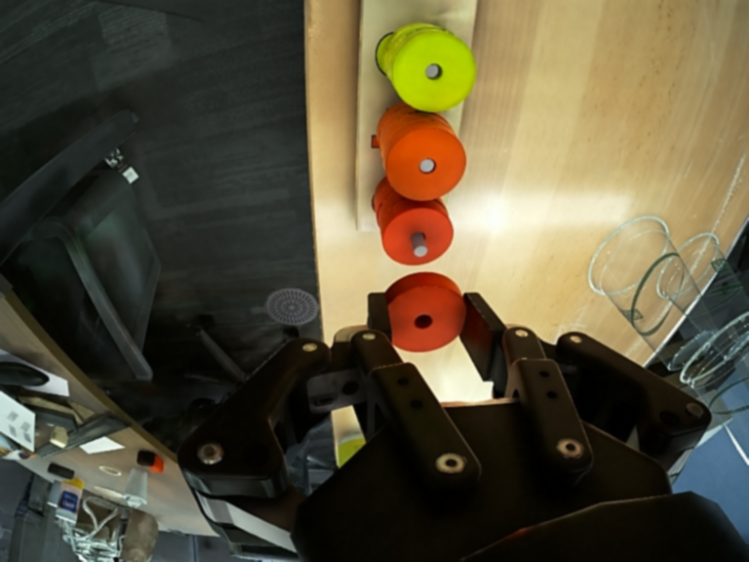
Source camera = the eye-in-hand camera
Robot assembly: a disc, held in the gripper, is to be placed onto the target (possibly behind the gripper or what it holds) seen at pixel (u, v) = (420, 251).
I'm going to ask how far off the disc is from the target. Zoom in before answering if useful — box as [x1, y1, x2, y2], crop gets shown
[340, 220, 490, 370]
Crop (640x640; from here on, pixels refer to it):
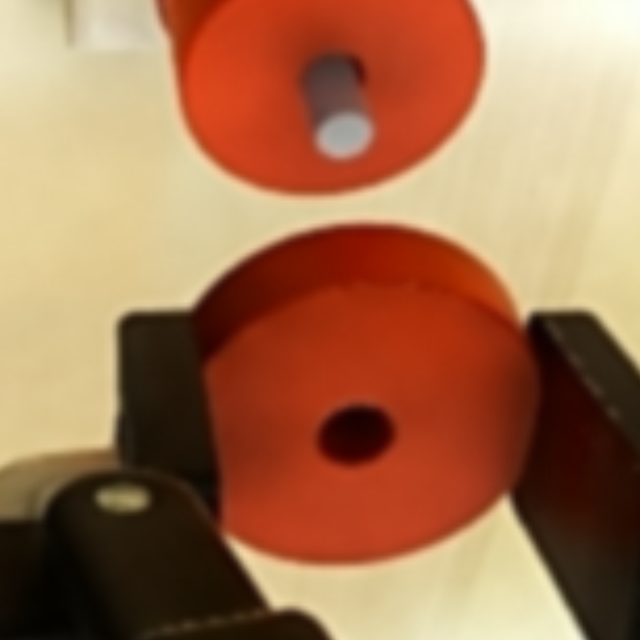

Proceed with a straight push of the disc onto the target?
Not yet. Tilt the disc's tail end 9.7° away from the camera, pivoting on its leading end. Shift the disc 0.006 m right and 0.005 m toward the camera. Then slide it straight on.
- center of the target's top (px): [344, 136]
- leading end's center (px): [347, 371]
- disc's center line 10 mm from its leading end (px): [362, 433]
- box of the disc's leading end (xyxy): [167, 220, 523, 503]
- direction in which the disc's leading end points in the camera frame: [-0.05, -0.56, 0.83]
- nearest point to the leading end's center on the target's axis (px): [400, 324]
